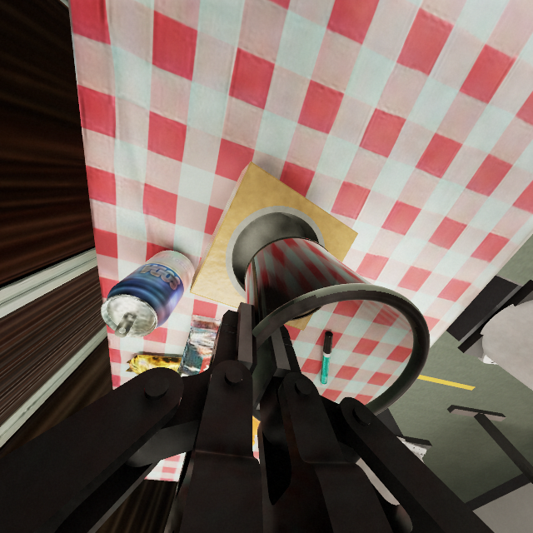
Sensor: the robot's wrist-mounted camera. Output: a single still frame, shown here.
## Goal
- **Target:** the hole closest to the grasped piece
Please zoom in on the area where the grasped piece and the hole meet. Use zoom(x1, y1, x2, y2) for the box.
zoom(150, 150, 470, 470)
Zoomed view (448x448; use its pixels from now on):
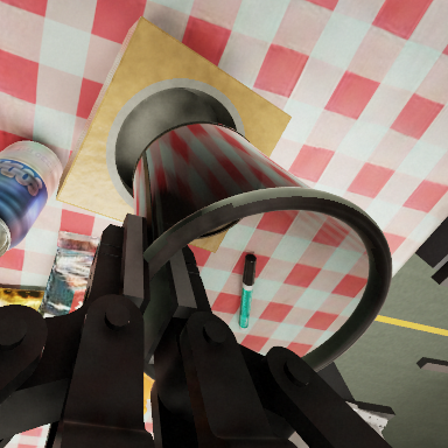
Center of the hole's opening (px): (180, 154)
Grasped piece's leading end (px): (197, 183)
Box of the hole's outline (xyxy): [115, 87, 238, 213]
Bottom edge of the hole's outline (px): (179, 213)
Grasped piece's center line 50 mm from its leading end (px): (219, 230)
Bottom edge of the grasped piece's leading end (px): (193, 236)
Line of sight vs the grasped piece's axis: 30.0°
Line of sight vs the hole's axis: 24.6°
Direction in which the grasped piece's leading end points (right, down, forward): [-0.10, -0.39, 0.92]
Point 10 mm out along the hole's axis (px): (185, 157)
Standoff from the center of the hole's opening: 15.5 mm
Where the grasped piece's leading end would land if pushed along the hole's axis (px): (188, 175)

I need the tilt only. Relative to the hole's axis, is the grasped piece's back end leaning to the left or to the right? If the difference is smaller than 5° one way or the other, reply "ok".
Left

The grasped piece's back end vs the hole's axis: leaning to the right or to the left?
Left

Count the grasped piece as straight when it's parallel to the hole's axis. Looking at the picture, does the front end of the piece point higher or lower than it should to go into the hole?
higher

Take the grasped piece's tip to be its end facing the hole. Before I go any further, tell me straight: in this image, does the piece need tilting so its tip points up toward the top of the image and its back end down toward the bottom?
No

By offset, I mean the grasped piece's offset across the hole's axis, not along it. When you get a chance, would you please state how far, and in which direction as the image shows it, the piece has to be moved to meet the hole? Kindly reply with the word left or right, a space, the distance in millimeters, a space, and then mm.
left 6.1 mm

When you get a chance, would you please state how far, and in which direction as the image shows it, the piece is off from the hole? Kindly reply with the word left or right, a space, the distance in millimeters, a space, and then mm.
right 6.1 mm

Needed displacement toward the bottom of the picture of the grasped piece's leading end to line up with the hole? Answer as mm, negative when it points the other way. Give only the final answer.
-16.4

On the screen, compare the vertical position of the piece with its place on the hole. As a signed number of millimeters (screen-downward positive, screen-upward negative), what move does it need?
-16.4 mm
